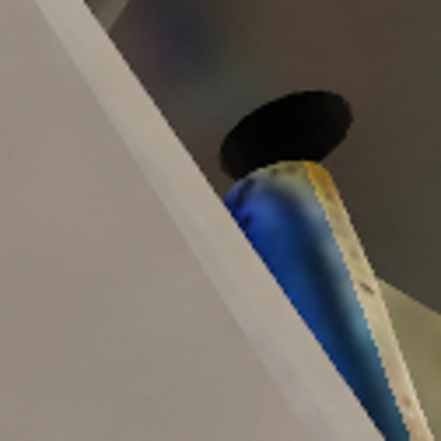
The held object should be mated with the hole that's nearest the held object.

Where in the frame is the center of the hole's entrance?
(285, 137)

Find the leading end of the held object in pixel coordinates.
(275, 196)

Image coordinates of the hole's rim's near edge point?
(269, 101)

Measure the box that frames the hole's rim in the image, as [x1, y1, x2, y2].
[218, 89, 352, 183]

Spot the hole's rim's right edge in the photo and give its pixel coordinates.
(351, 106)

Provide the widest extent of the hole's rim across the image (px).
146

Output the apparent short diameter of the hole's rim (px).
77

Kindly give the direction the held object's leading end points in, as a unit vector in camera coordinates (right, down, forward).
[-0.27, -0.74, 0.61]

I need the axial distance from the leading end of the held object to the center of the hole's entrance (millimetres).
5.2

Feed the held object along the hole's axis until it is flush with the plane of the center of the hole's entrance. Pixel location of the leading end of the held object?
(247, 137)

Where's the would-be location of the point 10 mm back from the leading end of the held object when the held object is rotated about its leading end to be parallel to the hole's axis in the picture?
(330, 315)

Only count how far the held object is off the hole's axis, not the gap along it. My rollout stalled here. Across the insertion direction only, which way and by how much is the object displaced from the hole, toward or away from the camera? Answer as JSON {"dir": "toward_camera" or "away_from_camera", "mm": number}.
{"dir": "toward_camera", "mm": 2.2}

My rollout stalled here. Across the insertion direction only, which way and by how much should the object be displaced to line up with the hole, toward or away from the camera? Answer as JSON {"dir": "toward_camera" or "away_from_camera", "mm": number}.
{"dir": "away_from_camera", "mm": 2.2}

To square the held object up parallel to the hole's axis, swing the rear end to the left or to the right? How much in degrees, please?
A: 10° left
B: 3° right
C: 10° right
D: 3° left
B

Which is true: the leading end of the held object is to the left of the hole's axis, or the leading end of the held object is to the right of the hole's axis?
Left

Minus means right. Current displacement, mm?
2.4 mm

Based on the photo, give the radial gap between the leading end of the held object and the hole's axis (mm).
3.2
